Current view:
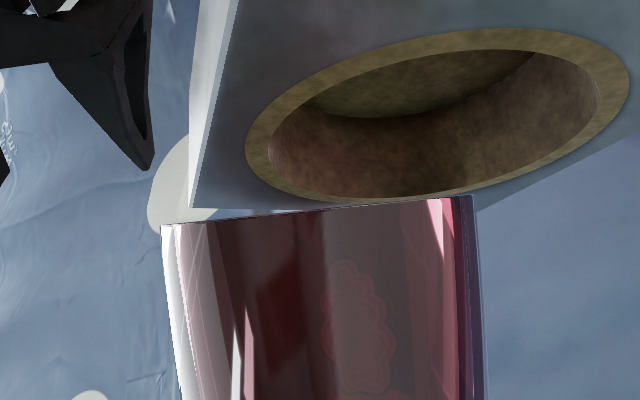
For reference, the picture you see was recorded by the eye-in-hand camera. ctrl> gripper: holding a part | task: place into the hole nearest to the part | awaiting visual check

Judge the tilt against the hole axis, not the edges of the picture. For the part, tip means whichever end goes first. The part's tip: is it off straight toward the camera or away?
Toward, by 18°.
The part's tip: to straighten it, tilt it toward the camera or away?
Away, by 18°.
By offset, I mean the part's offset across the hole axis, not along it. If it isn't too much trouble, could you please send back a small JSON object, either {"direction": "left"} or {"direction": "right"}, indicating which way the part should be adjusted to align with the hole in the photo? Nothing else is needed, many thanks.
{"direction": "right"}
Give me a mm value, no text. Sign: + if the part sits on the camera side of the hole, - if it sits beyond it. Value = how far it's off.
-2.4
